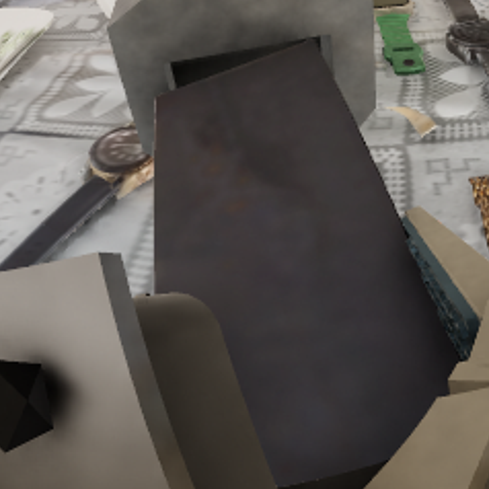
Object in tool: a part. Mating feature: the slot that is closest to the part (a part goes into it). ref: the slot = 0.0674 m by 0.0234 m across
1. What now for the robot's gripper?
Swing the part's rear end 5.1 degrees closer to the camera, pivoting on its leading end. Roll it 12.6 degrees clockwise, as seen from its rear end. Move the part 4.8 mm right and 1.7 mm closer to the camera. Then push it straight in.
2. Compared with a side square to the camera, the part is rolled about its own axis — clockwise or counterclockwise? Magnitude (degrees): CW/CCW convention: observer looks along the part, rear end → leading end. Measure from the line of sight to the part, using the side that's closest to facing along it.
11.8 degrees counterclockwise
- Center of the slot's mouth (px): (251, 74)
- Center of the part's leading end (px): (242, 88)
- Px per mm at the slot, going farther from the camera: 2.1
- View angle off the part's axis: 37.5 degrees
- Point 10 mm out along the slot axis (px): (255, 87)
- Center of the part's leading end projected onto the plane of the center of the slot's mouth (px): (240, 80)
